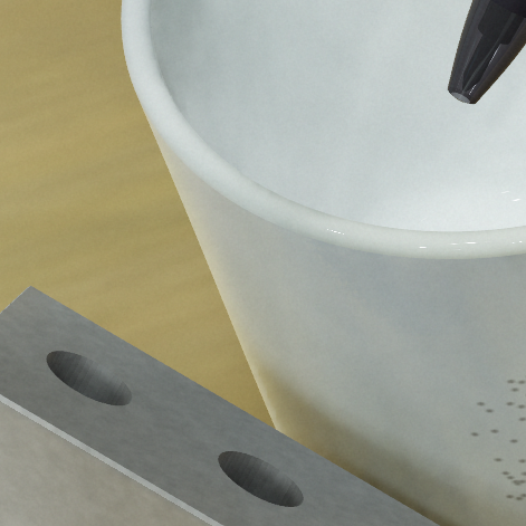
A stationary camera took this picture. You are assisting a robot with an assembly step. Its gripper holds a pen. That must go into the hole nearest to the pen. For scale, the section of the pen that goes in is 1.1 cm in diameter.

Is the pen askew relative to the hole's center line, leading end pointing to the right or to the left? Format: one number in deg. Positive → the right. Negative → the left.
1.3
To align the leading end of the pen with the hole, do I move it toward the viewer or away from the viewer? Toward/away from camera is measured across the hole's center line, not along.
toward
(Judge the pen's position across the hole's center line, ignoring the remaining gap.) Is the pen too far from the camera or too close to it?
Too far from the camera, by 3.4 mm.
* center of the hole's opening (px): (260, 478)
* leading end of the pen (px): (460, 97)
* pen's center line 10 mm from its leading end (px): (497, 28)
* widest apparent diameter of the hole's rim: 95 px
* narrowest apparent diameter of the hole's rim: 35 px
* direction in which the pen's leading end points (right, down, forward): [-0.44, 0.82, 0.38]
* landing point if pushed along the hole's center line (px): (256, 465)
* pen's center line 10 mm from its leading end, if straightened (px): (498, 29)
